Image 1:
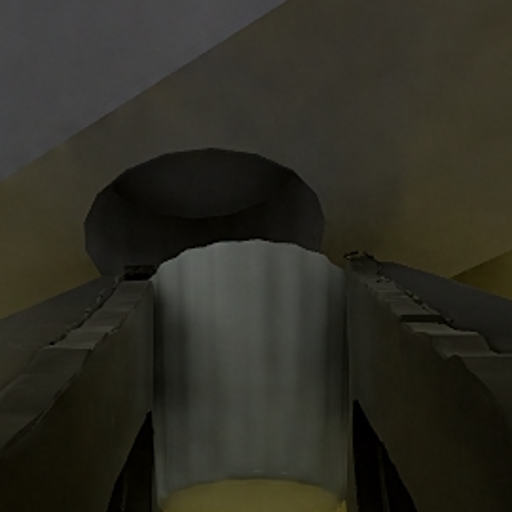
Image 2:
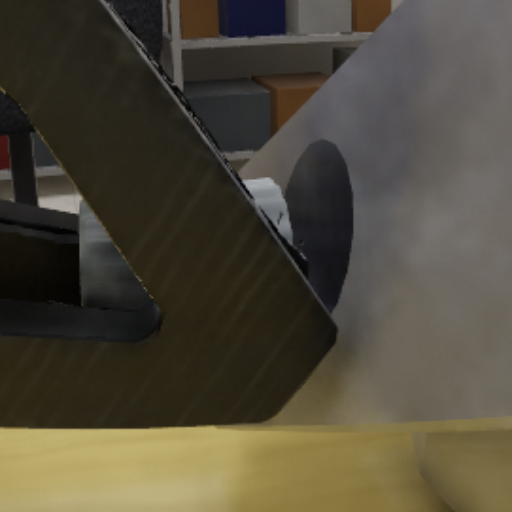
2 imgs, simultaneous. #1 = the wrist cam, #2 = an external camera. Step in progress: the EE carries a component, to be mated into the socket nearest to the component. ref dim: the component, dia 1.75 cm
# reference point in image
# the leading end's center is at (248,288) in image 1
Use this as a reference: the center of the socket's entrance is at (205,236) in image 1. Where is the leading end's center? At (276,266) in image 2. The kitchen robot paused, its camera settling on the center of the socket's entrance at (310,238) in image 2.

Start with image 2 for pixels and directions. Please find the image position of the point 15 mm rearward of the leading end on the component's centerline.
(125,273)

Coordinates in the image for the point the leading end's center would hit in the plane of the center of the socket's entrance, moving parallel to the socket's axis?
(315,269)

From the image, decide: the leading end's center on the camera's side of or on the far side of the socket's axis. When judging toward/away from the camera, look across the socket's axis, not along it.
Camera's side

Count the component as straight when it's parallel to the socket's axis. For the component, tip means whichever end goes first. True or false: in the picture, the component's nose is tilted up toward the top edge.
True

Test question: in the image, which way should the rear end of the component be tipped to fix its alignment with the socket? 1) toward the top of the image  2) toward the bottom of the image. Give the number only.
1

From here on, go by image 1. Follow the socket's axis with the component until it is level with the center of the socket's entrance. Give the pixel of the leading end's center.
(244,250)

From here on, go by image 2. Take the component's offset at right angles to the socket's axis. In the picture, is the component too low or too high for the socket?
It's too low in the picture.

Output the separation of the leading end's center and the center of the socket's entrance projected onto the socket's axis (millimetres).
4 mm

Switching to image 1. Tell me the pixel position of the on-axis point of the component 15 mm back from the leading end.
(250,454)

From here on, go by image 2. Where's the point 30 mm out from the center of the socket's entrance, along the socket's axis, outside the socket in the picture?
(18,206)

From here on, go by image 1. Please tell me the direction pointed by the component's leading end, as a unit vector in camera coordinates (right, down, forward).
[-0.01, -0.91, 0.42]

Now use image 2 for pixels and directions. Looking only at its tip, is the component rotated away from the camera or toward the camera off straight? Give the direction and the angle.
Toward the camera, 7°

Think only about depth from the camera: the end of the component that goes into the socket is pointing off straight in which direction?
Toward the camera

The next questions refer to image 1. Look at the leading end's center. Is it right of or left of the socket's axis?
Right

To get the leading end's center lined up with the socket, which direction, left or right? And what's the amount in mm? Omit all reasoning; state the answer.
Left, 3 mm
